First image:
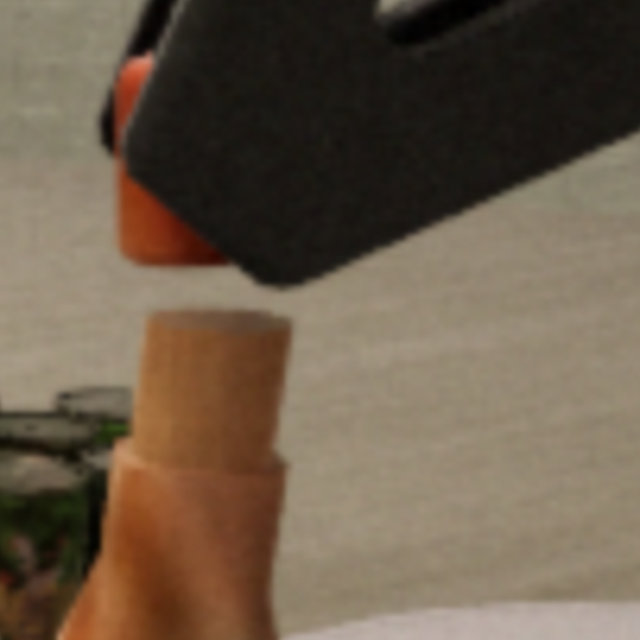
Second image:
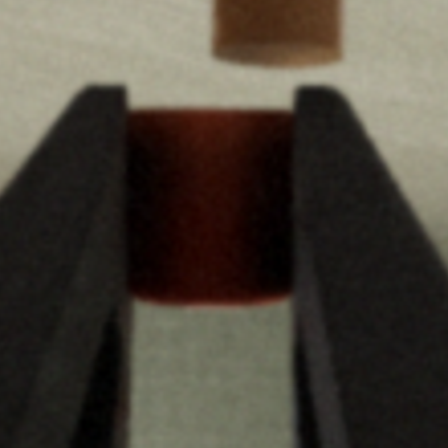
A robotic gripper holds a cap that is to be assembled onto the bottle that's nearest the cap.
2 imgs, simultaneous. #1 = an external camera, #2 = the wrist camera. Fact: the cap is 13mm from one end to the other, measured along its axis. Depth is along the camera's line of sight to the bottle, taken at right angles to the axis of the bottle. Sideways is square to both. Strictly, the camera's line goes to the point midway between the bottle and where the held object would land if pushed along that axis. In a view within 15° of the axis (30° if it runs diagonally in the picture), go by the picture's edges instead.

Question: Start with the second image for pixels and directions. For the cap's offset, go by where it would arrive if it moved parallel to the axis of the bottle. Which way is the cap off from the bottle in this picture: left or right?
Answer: left
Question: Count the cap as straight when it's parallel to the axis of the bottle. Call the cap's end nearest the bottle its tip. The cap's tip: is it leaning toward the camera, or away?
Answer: toward
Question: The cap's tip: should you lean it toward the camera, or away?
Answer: away
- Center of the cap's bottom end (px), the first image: (215, 251)
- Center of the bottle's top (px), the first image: (219, 319)
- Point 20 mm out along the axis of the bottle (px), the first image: (263, 4)
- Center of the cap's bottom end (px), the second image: (211, 108)
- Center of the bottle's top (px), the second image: (277, 56)
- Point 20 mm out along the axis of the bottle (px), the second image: (271, 343)
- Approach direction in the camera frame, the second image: [0.02, -0.95, 0.30]
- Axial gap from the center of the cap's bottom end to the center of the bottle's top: 0.0038 m
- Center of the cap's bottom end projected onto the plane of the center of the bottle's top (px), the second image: (212, 54)
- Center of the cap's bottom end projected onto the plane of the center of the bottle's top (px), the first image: (207, 308)
